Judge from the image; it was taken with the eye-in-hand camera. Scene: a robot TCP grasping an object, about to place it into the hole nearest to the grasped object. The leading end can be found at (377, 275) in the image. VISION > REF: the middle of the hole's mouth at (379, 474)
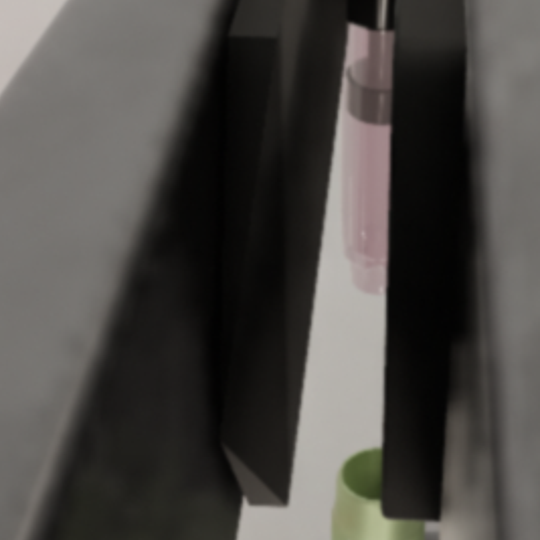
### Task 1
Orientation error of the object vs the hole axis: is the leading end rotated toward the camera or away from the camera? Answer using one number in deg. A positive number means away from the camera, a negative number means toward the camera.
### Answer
13
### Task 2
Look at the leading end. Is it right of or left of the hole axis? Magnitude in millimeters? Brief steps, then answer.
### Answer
Leading end at (377, 275), hole at (379, 474)
Gap along the axis ≈ 17.3 mm
Pushed straight in, it lands at (373, 433)
Its miss has a component of 7.4 px left
Scale that way ≈ 10.15 px/mm
Offset = 7.4 / 10.15 = 0.7 mm
=> Left, 0.7 mm
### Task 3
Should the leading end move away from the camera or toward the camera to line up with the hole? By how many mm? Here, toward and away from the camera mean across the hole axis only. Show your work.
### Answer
Leading end at (377, 275), hole at (379, 474)
Gap along the axis ≈ 17.3 mm
Pushed straight in, it lands at (373, 433)
Its miss has a component of 40.2 px away from the camera
Scale that way ≈ 6.72 px/mm
Offset = 40.2 / 6.72 = 6.0 mm
=> Toward, 6.0 mm
